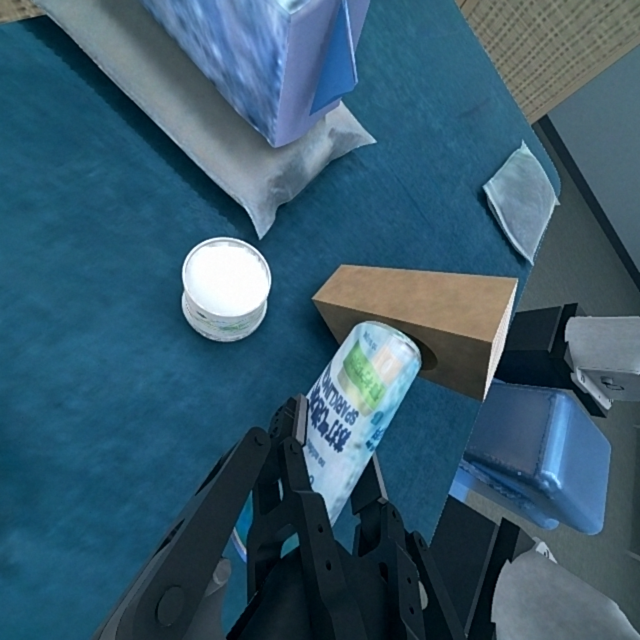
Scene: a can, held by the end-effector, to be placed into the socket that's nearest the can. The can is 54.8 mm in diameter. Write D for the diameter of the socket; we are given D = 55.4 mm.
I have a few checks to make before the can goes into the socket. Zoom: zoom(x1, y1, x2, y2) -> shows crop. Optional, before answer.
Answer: zoom(170, 170, 510, 510)
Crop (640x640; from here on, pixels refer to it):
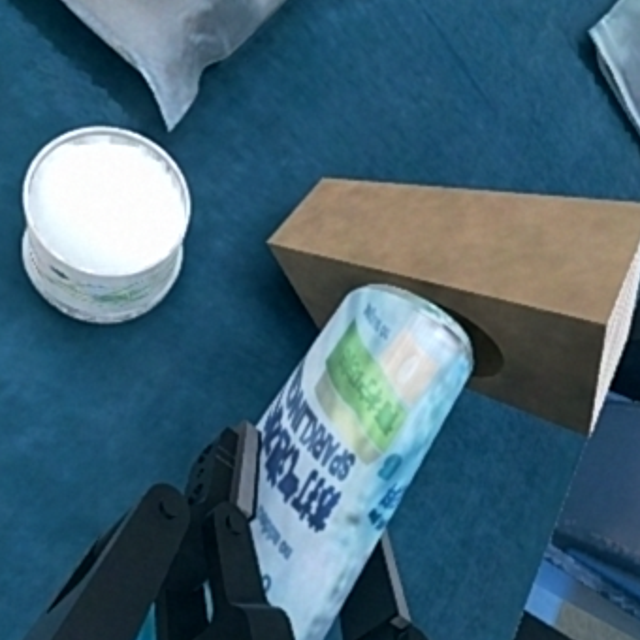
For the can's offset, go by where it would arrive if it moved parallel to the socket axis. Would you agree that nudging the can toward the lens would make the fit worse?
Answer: Yes
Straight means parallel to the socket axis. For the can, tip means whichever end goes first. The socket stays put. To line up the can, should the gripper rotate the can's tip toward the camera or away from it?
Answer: Rotate the tip 5.6° away from the camera.
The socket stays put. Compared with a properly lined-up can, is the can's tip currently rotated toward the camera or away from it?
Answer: The tip is rotated 5.6° toward the camera.
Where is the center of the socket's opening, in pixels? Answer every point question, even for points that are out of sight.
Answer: [439, 339]
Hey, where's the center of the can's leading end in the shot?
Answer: [412, 320]
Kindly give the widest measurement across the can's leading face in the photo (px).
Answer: 127 px
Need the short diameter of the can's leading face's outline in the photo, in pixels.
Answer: 45 px
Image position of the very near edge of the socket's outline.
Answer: [458, 313]
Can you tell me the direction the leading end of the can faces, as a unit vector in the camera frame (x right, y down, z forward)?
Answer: [0.58, -0.77, 0.28]
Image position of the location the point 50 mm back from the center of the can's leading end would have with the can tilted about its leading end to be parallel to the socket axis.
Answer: [347, 425]
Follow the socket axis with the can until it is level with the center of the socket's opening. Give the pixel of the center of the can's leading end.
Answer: [426, 299]
